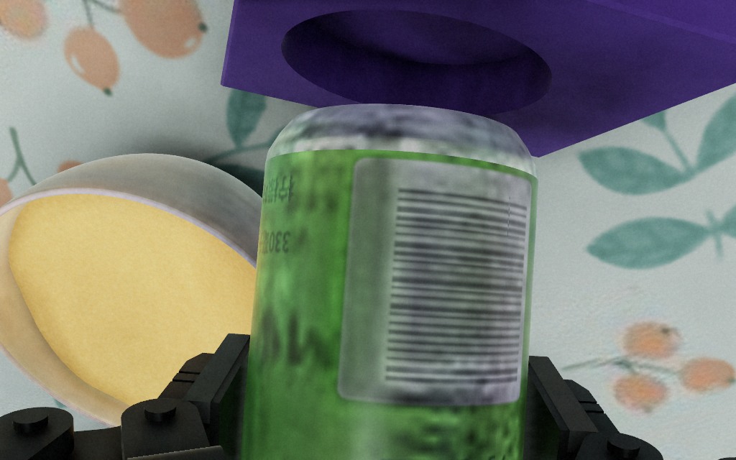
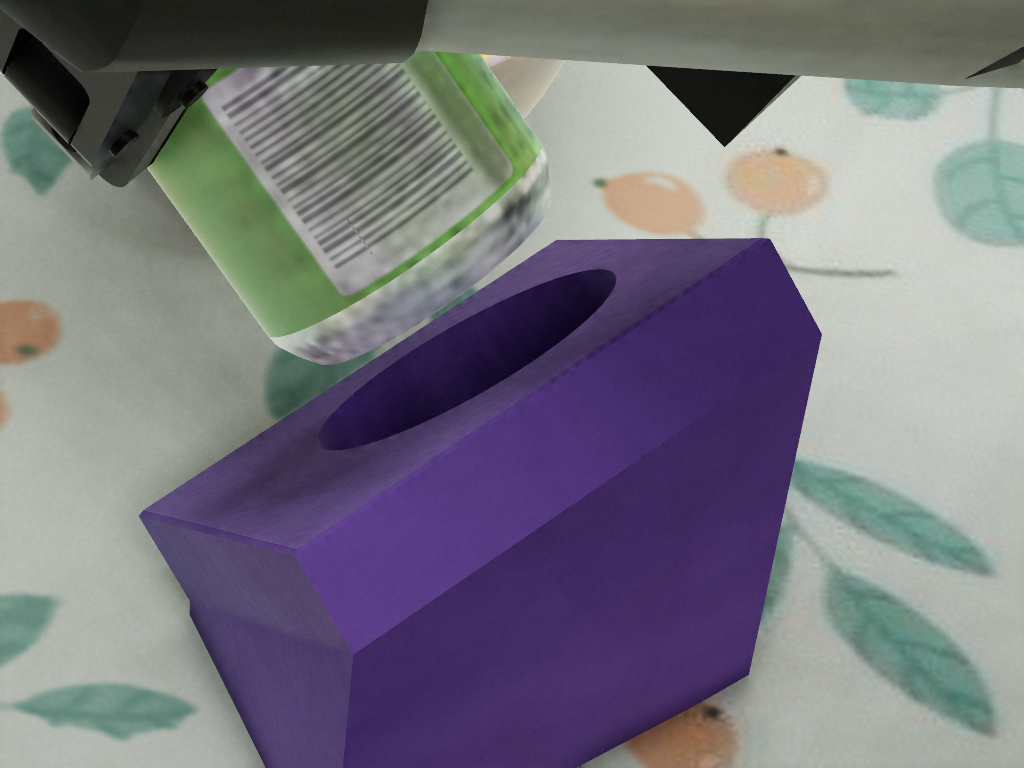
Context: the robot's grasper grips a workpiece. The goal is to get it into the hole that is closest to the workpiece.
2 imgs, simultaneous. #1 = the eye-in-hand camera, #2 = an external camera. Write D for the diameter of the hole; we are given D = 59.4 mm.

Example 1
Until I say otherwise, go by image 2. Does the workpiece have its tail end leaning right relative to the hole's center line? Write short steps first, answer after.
Leading end at [434, 281]
30 mm back along its center line: [334, 139]
If it were straight, that would be at [348, 131]
The difference has a component of 16.3 px left
At about 5.88 px/mm, that's 16.3 / 5.88 = 2.8 mm
Its tail end leans asin(2.8 / 30) = 5° that way, so its leading end points right
Answer: No
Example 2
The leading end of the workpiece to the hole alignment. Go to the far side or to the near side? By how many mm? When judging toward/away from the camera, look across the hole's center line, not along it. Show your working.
Image 2: leading end at [434, 281], hole at [465, 358]
Image 1: leading end at [403, 133], hole at [414, 72]
Let g be the gap along the axis, d the offset away from image 2's camera, and s the offset to the right in image 2
s ≈ 1.8 mm
In image 2 it looks 14.1 mm out along the axis: 0.98 g + 0.21 d = 14.1
In image 1 it looks -0.4 mm across the axis (right is positive): -0.55 d - 0.84 s = -0.4
Solving: g = 14.8 mm, d = -2.0 mm
Answer: 2.0 mm to the far side
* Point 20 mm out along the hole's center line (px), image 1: [401, 159]
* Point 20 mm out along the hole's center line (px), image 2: [409, 259]
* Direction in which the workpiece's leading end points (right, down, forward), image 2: [0.56, 0.80, 0.22]
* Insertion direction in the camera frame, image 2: [0.48, 0.85, 0.22]
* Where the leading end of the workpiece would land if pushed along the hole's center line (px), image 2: [476, 355]
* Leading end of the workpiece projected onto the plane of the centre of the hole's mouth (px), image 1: [413, 67]
